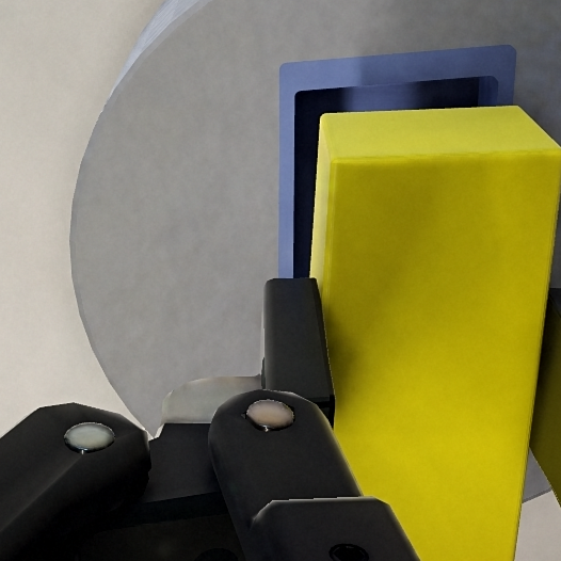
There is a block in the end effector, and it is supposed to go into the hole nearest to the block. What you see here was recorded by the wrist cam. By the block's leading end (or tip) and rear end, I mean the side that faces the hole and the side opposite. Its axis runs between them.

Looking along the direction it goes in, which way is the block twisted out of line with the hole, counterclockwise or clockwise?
It's twisted 3° clockwise out of line.
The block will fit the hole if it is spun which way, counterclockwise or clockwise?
counterclockwise
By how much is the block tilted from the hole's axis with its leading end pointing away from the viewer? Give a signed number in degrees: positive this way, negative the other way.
3
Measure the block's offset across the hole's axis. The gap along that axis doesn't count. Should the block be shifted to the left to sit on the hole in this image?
Yes
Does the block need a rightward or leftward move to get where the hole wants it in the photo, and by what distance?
Leftward, 1 mm
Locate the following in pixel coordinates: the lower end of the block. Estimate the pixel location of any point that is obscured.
(402, 293)
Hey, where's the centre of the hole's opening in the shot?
(389, 262)
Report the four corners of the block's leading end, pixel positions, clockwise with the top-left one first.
(320, 100), (520, 107), (477, 472), (296, 463)
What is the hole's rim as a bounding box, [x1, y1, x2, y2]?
[291, 78, 499, 429]
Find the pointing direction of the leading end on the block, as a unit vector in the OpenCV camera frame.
[0.05, -0.31, 0.95]
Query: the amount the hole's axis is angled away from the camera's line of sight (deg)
24 deg
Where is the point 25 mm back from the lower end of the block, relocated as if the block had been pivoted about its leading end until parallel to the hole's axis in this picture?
(420, 372)
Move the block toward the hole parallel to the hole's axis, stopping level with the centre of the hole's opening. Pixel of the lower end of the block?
(395, 261)
